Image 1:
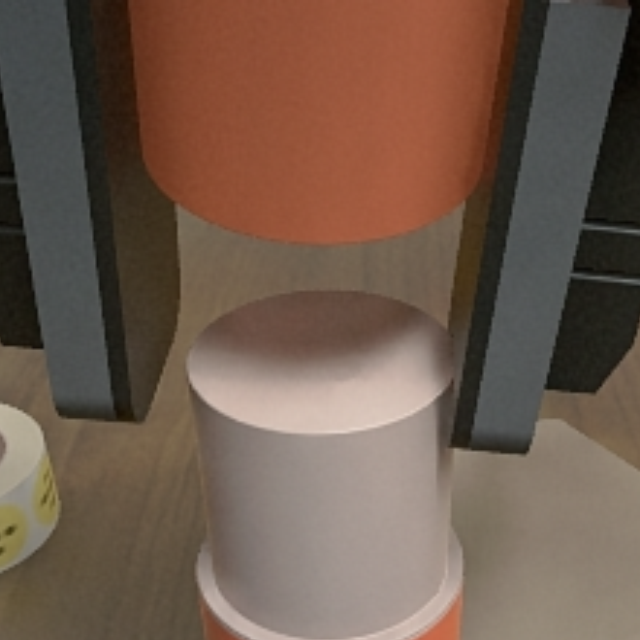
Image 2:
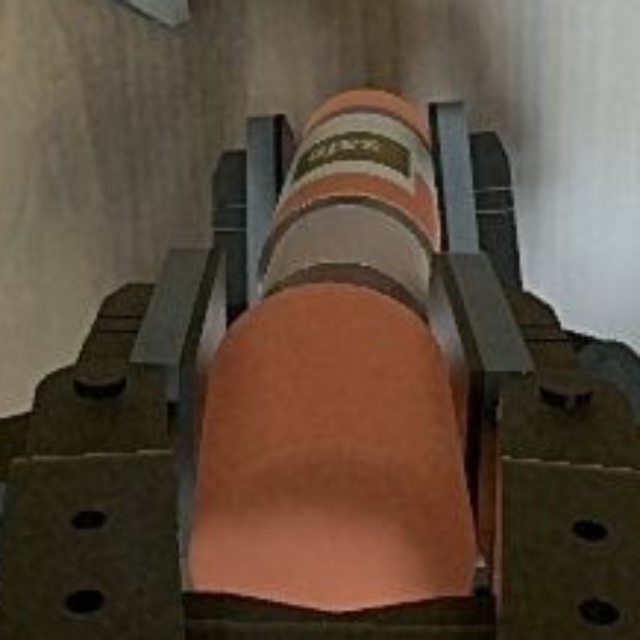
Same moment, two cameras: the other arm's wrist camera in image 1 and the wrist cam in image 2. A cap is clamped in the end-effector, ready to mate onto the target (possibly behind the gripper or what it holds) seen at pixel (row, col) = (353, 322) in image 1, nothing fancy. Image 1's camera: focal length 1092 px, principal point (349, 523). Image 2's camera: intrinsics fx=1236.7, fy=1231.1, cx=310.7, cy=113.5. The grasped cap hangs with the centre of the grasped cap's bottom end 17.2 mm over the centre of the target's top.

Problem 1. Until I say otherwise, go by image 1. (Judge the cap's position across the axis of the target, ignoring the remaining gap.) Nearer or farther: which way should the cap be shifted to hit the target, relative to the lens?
Nearer
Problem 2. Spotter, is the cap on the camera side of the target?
No
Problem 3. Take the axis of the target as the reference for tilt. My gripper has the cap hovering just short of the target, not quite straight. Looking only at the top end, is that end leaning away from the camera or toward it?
Toward the camera.
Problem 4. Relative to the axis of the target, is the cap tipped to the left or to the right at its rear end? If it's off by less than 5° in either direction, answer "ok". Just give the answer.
ok
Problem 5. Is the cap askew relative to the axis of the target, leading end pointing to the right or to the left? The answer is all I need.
left
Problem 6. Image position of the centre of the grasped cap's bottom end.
(313, 145)
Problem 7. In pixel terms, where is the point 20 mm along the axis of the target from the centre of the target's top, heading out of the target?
(314, 125)
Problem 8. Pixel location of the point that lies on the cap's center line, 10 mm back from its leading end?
(317, 19)
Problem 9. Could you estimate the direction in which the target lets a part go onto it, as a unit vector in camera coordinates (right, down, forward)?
[0.02, 0.76, 0.65]
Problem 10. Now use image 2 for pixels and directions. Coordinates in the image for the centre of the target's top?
(339, 349)
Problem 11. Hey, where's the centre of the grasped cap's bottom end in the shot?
(328, 387)
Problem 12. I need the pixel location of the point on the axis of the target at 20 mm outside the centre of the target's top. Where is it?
(329, 423)
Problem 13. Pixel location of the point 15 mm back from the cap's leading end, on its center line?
(330, 471)
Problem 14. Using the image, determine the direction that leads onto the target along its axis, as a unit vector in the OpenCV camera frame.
[0.08, -0.23, 0.97]
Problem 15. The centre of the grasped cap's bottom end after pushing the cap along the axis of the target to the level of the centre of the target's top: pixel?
(337, 327)
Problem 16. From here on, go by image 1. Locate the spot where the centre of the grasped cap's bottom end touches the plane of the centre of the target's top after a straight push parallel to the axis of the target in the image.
(321, 335)
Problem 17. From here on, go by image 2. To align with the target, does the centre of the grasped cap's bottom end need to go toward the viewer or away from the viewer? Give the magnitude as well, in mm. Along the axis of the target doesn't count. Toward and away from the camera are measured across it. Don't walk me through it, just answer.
3 mm away
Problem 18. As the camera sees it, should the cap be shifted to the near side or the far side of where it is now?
the far side
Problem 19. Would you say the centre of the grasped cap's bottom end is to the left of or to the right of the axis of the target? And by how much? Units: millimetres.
1 mm left
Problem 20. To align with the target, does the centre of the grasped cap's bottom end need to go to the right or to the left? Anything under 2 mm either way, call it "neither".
neither
